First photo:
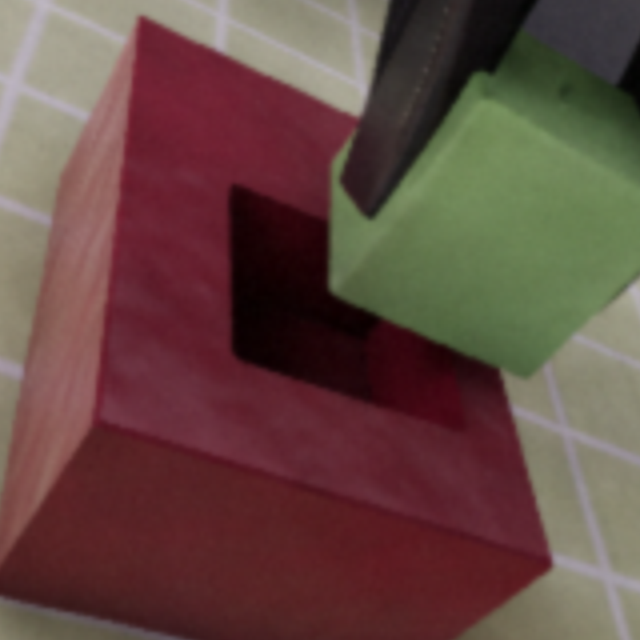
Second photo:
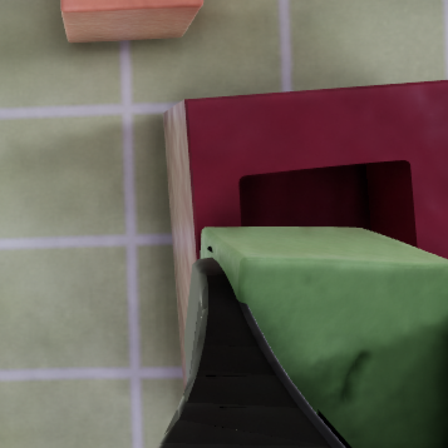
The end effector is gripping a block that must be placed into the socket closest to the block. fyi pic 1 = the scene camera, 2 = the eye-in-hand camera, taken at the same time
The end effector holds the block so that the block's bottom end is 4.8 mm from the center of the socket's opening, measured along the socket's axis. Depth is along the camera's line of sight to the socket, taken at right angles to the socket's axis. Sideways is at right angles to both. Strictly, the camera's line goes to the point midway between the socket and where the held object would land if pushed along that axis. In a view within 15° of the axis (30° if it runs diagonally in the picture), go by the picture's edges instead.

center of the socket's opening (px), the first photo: (345, 304)
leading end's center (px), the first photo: (426, 267)
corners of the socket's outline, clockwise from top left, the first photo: (228, 179), (431, 264), (472, 441), (231, 356)
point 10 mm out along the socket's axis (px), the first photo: (382, 259)
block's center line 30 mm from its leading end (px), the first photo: (552, 122)
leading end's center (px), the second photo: (280, 305)
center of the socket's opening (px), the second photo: (329, 250)
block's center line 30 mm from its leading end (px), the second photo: (341, 353)
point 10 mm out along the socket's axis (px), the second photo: (349, 258)
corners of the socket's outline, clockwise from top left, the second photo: (235, 171), (410, 159), (424, 330), (248, 340)
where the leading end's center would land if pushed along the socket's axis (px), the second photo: (273, 300)
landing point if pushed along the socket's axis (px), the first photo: (408, 287)
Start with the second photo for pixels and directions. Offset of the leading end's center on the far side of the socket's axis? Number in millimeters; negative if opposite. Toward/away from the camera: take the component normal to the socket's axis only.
-5.3
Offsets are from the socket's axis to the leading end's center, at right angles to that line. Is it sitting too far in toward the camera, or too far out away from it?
Too far in toward the camera
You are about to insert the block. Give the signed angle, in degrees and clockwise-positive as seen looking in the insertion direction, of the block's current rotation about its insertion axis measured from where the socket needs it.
+5.9°
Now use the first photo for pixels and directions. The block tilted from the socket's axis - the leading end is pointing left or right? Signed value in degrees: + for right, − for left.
0.1
